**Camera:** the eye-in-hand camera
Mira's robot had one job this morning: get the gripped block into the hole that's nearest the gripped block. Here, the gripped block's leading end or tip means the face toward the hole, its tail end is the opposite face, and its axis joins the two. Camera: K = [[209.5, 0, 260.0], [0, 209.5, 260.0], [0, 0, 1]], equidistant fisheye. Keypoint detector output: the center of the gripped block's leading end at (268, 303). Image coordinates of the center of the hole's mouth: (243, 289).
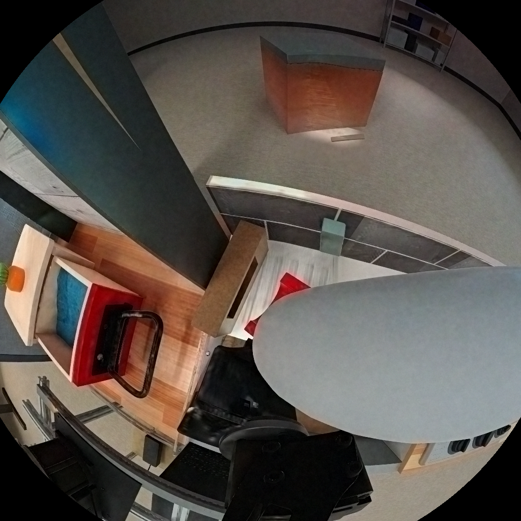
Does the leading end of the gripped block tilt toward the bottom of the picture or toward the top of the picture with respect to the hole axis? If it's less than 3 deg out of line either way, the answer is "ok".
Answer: up
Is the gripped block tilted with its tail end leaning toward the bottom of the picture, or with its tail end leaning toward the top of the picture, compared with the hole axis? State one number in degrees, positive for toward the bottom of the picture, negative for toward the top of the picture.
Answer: +12
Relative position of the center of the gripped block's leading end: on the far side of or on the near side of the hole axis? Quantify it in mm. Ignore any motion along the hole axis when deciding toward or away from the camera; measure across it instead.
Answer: Hard to tell from this view: somewhere between 15 mm to the near side and 4 mm to the far side. I'd look again from closer, or from another side.
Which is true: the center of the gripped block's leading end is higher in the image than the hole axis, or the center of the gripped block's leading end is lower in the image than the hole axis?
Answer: lower
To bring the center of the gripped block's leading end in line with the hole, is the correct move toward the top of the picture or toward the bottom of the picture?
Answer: up
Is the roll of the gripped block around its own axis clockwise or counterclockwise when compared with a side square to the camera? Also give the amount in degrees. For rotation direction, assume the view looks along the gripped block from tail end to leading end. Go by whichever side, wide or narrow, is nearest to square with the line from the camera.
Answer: 2 deg clockwise
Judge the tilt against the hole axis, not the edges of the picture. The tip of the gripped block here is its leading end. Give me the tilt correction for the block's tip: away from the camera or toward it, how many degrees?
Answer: Toward the camera, 13°
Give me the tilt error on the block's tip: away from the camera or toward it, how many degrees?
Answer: Away from the camera, 13°
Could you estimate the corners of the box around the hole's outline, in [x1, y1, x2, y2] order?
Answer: [226, 255, 258, 318]
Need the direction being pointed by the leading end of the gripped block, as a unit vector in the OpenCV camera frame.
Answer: [-0.76, -0.49, 0.42]
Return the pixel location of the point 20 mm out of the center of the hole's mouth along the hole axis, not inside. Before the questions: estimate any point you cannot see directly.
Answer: (262, 297)
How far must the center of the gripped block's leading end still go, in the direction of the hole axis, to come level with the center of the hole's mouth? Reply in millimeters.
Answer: 28 mm
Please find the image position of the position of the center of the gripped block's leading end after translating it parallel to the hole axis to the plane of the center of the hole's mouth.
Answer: (240, 291)
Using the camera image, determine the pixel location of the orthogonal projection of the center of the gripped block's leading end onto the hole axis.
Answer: (270, 300)
